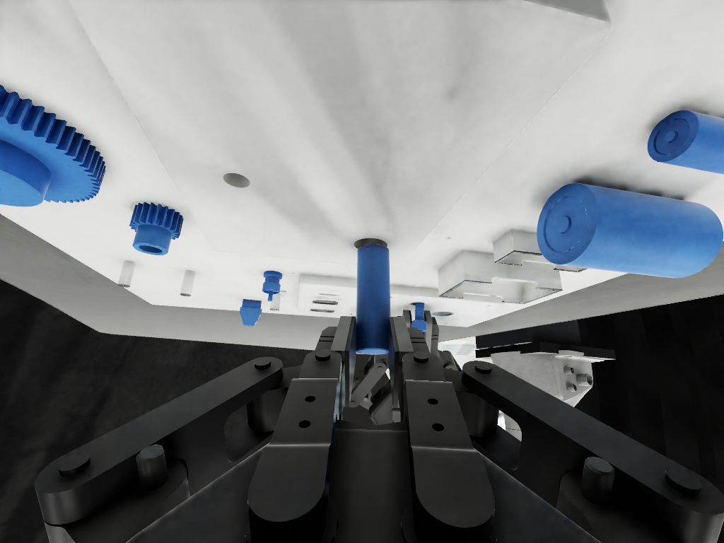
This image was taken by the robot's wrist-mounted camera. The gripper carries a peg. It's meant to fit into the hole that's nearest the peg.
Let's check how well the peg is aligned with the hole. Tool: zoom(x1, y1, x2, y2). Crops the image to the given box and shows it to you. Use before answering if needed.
zoom(270, 190, 450, 370)
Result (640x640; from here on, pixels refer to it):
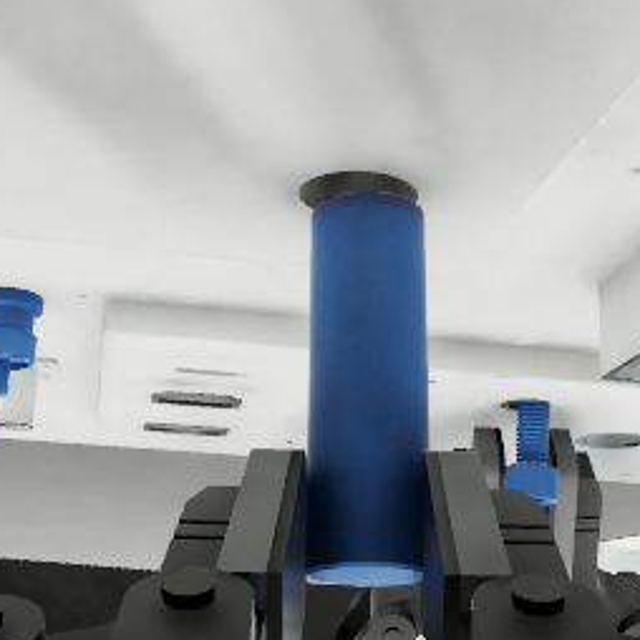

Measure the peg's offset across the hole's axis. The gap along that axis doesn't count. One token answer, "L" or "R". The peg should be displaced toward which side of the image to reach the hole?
L

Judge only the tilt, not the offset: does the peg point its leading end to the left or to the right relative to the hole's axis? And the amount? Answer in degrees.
Left, 1.1 deg

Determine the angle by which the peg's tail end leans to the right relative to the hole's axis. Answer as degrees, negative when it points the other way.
+1.1

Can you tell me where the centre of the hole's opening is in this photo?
(358, 196)

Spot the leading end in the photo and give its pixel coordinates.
(367, 214)

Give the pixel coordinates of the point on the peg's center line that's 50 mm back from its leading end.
(366, 574)

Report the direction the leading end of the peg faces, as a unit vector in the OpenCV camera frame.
[0.01, -0.93, 0.37]

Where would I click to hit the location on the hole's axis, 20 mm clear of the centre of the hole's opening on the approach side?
(354, 331)

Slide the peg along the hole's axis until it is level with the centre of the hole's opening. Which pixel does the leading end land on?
(368, 196)

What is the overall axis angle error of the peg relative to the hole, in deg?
3.0 deg
